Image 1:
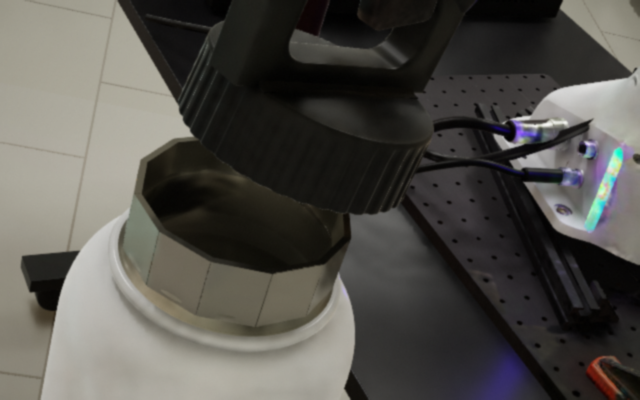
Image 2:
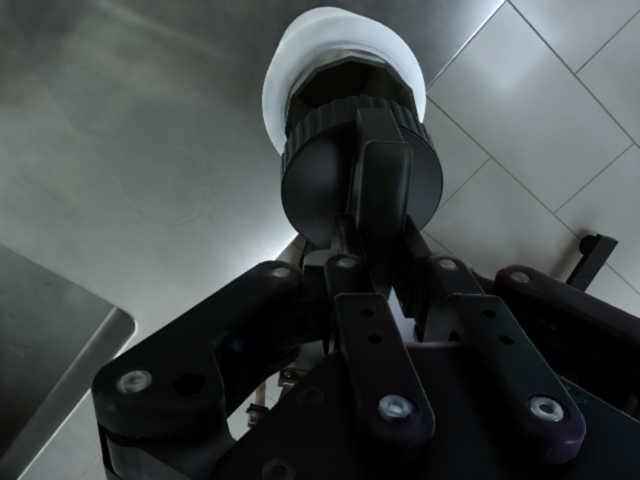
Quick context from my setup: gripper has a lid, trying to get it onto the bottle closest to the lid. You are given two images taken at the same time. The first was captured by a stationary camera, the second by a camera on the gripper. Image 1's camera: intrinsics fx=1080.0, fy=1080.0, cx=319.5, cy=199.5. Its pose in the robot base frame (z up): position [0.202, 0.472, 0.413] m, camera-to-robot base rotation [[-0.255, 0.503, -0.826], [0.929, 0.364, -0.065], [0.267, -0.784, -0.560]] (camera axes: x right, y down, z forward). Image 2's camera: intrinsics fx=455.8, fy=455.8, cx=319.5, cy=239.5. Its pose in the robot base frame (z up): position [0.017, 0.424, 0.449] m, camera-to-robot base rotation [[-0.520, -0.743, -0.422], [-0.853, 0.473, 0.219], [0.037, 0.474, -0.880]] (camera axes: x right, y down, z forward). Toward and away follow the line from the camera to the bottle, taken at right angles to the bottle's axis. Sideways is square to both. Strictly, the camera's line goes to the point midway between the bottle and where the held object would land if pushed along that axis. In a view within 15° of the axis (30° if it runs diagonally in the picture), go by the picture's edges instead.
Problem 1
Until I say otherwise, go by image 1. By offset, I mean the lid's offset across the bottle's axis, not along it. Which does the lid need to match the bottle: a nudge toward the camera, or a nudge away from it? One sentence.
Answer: It needs a nudge toward the camera.
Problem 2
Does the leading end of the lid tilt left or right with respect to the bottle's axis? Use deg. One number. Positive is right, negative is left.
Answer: -7.4
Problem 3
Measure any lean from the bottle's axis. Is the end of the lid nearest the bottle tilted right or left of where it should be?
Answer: left
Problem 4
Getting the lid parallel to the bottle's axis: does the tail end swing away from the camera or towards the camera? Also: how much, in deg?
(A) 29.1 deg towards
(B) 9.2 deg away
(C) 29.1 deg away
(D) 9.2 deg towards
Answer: D
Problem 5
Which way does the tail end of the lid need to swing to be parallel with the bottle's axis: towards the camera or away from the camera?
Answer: Towards
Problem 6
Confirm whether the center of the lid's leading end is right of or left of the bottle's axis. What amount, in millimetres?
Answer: 8.4 mm right
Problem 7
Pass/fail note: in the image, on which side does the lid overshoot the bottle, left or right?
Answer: Right
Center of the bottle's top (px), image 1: x=246, y=198
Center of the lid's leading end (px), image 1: x=293, y=145
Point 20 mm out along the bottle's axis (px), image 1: x=263, y=139
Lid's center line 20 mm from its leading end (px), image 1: x=322, y=84
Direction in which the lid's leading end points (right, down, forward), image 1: [-0.40, 0.82, 0.41]
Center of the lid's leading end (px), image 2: x=356, y=168
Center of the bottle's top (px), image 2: x=352, y=128
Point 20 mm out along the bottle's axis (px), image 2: x=356, y=140
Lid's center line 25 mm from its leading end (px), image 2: x=363, y=200
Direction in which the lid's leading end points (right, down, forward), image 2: [-0.04, -0.64, 0.76]
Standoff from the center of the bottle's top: 13.3 mm
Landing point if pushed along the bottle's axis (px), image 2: x=353, y=159
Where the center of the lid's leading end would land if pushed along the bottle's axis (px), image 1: x=281, y=183
